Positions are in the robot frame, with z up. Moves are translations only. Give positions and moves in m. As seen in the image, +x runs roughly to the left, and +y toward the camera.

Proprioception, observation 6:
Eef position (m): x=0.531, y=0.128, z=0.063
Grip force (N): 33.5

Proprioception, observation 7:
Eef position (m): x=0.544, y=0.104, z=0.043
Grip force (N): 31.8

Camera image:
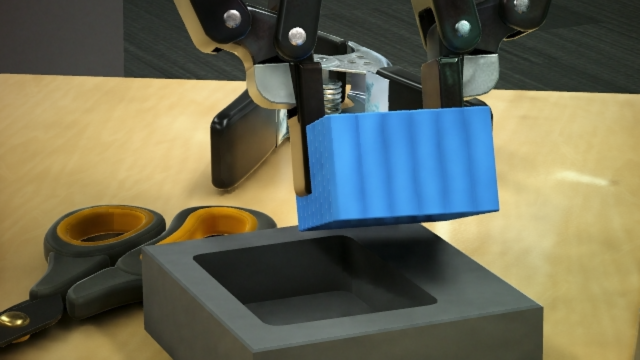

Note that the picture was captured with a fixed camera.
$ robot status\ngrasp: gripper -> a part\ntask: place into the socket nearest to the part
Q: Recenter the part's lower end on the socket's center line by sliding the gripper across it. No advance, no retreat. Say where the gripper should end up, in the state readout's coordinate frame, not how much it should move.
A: x=0.567, y=0.115, z=0.043
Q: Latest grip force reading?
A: 31.8 N
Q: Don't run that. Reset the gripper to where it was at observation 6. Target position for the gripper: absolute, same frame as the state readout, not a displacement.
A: x=0.531, y=0.128, z=0.063
